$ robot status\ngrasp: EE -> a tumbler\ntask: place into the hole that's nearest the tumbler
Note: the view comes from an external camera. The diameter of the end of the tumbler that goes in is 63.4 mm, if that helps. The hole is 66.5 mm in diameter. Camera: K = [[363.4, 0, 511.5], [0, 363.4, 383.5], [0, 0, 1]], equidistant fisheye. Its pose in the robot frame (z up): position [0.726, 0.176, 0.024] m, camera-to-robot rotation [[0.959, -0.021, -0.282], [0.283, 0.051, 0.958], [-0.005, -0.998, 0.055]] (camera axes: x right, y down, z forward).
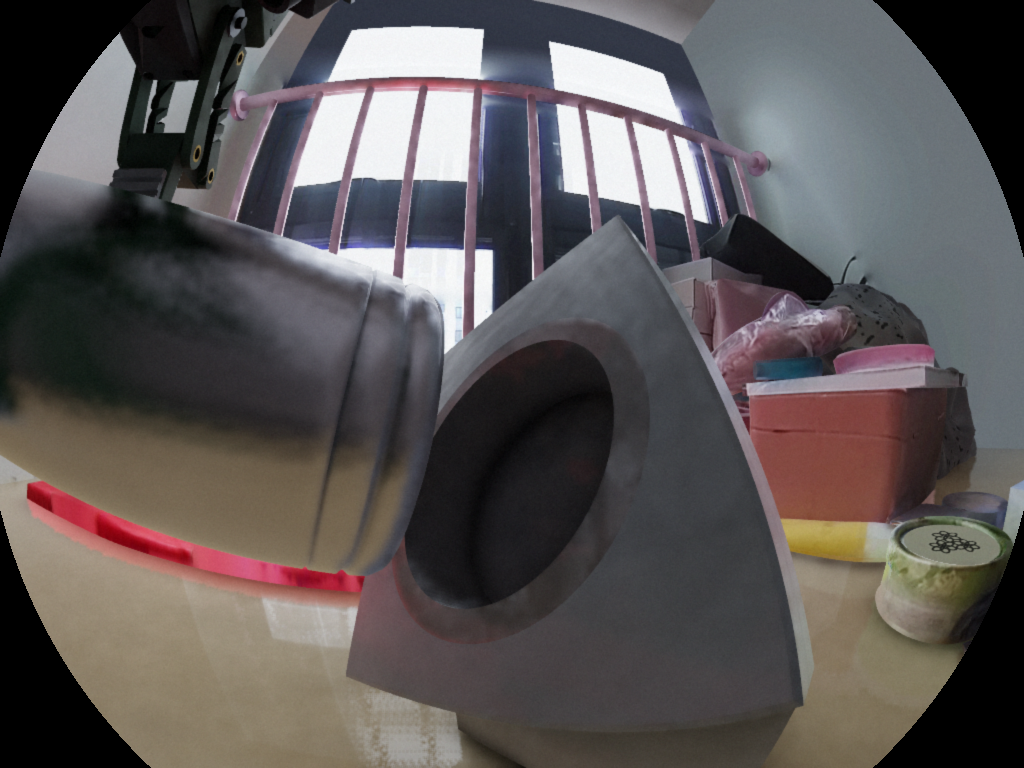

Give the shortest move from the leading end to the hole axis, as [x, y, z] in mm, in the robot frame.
[8.0, -3.6, 3.6]
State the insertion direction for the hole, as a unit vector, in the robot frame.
[0.53, 0.68, -0.51]
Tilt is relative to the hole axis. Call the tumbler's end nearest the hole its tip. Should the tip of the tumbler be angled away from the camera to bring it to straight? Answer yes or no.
yes
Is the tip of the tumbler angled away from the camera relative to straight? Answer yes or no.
no
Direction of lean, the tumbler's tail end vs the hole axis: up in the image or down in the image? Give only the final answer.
Down
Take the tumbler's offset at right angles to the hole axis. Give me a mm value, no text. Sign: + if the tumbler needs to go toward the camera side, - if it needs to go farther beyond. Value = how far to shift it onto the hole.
8.0
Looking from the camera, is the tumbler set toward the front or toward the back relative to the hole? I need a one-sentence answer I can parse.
It is set toward the back.
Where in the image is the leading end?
(390, 431)
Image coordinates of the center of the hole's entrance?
(485, 460)
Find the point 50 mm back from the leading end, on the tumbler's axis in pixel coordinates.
(176, 370)
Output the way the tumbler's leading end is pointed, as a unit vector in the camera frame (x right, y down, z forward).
[0.82, 0.27, 0.50]
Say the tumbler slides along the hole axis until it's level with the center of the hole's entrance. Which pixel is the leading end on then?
(460, 471)
